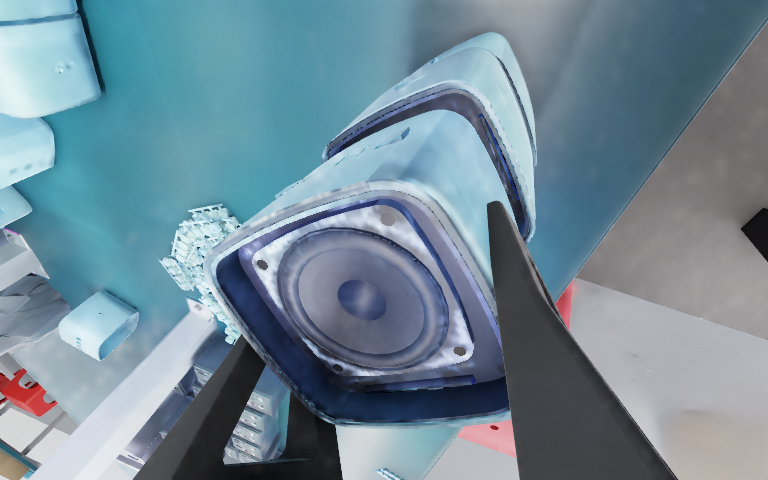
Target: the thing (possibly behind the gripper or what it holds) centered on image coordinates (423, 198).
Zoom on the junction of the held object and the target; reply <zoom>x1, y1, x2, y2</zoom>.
<zoom>210, 30, 630, 450</zoom>
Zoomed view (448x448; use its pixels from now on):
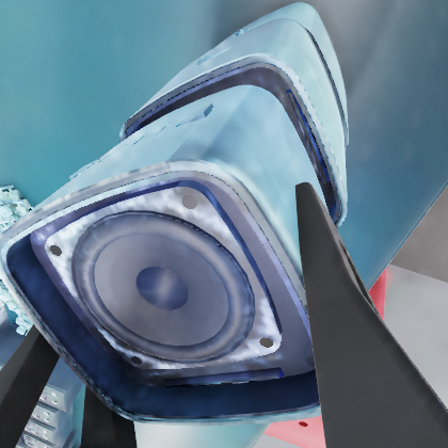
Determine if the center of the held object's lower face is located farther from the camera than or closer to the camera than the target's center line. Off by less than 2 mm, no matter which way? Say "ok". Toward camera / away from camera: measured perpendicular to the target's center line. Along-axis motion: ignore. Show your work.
Leading end at (216, 203), target at (228, 179)
Gap along the axis ≈ 5.6 mm
Pushed straight on, it lands at (219, 195)
Its miss has a component of 18.2 px farther from the camera
Scale that way ≈ 2.2 px/mm
Offset = 18.2 / 2.2 = 8.3 mm
Answer: farther
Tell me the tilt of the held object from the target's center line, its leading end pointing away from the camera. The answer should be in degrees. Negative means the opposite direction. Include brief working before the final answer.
Leading end at (216, 203)
50 mm back along its center line: (174, 289)
If it were straight, that would be at (173, 302)
The difference has a component of 11.7 px closer to the camera
At about 2.31 px/mm, that's 11.7 / 2.31 = 5.1 mm
Its back end leans asin(5.1 / 50) = 6° that way, so its leading end points farther from the camera
Answer: +6
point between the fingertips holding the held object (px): (184, 233)
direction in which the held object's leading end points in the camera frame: [0.29, -0.50, 0.81]
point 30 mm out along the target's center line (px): (207, 227)
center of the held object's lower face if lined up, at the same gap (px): (224, 187)
